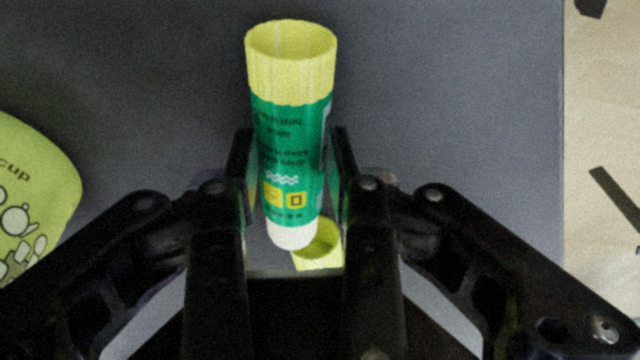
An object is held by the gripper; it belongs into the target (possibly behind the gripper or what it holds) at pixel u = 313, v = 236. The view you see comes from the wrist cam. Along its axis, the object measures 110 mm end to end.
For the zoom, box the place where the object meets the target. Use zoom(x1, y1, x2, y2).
zoom(180, 90, 390, 300)
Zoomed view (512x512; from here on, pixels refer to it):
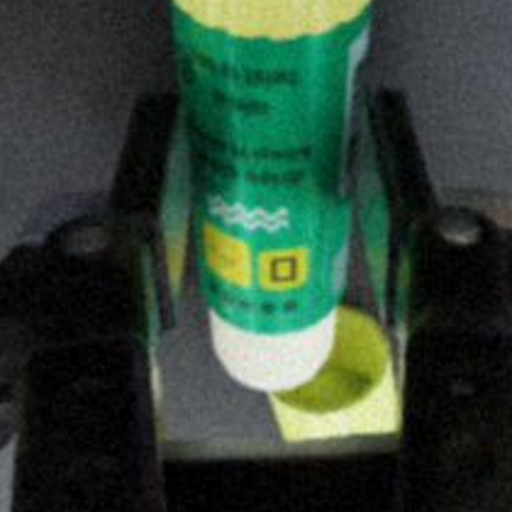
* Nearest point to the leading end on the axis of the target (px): (319, 335)
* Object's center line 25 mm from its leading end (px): (273, 275)
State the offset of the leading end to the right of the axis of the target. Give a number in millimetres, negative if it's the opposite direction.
-10.7
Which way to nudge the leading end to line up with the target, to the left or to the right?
Right
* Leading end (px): (273, 345)
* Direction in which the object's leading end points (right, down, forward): [-0.06, 0.68, 0.73]
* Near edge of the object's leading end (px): (285, 391)
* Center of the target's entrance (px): (324, 356)
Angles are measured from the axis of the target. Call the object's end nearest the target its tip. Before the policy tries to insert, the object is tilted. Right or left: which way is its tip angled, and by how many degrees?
Left, 10 degrees
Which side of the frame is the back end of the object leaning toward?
Right
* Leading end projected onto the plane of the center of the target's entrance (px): (280, 366)
